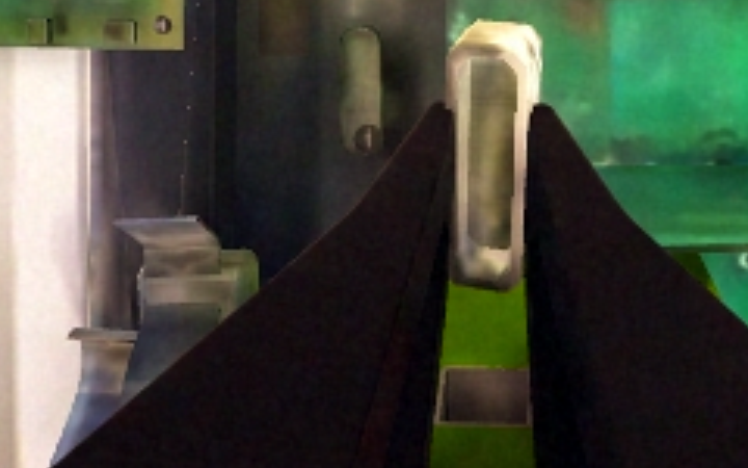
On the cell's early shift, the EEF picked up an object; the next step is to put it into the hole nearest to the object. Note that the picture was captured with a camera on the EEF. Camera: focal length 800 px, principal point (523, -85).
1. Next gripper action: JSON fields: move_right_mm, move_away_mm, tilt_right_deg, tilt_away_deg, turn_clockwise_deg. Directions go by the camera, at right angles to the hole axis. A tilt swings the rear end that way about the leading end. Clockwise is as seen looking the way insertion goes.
{"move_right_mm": 0.1, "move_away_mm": -4.2, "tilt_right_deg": -1, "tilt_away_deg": 9, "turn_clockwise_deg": -11}
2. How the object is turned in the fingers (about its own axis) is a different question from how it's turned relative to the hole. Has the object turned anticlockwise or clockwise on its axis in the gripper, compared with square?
Clockwise
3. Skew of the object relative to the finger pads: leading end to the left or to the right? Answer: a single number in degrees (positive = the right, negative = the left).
0
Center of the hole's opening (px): (487, 394)
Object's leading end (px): (489, 266)
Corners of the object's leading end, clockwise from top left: (463, 240), (530, 250), (517, 295), (444, 283)
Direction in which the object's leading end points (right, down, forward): [-0.04, 0.98, 0.20]
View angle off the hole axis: 56°
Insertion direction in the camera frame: [-0.02, 1.00, 0.05]
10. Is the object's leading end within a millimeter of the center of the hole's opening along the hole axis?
No
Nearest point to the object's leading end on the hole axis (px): (489, 281)
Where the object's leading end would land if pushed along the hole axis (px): (487, 375)
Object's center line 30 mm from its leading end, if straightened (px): (493, 61)
